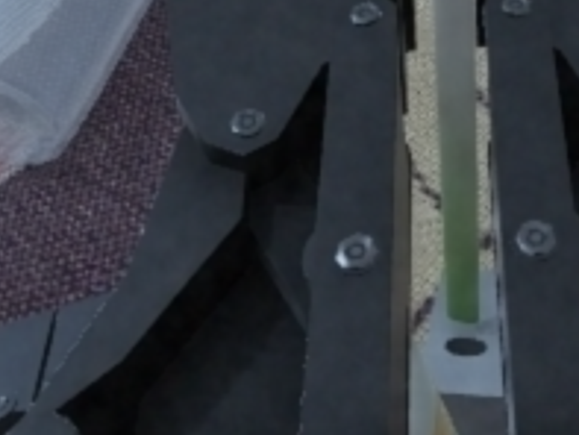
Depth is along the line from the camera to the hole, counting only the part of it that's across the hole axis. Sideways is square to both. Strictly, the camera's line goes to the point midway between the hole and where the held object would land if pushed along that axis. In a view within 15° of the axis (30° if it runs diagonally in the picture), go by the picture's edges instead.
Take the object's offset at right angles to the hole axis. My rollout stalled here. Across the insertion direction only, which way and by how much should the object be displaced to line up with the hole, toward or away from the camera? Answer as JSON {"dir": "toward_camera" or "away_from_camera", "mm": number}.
{"dir": "toward_camera", "mm": 6.3}

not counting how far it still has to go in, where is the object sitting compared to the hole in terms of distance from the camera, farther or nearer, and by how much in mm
farther, 6.3 mm

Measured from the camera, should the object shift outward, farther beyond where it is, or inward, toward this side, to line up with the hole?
Inward

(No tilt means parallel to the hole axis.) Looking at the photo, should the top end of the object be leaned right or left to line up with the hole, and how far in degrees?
Left, 11°

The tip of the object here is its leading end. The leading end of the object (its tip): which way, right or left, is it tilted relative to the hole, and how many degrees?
Left, 11°
